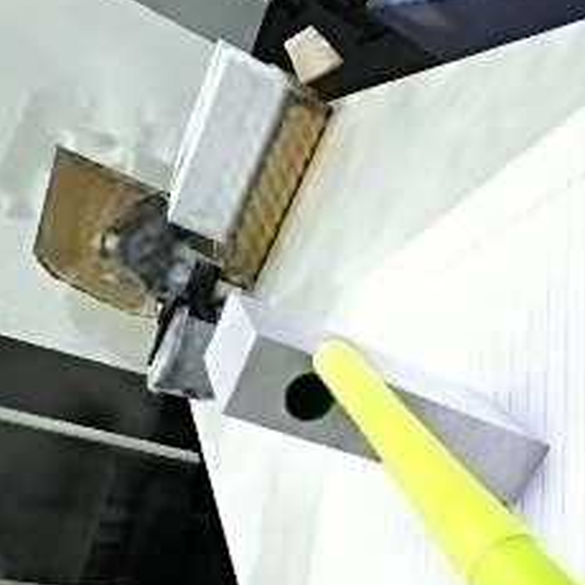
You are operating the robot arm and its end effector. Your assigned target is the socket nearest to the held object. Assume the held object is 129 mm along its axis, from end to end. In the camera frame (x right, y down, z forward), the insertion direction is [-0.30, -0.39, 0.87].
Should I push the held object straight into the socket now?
Not yet. Tilt the held object's back end 4° to the left and 7° toward the top of the picture, pivoting on its leading end. Shift the held object 4 mm to the left and 14 mm toward the bottom of the picture. Then push it straight in.
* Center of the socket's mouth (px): (309, 397)
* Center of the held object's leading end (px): (330, 356)
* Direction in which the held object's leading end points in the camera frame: [-0.37, -0.48, 0.79]
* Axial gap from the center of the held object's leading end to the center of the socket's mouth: 7 mm
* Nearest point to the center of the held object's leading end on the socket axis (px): (316, 408)
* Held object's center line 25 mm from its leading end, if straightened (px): (363, 393)
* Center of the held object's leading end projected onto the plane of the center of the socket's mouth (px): (323, 347)
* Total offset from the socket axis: 15 mm
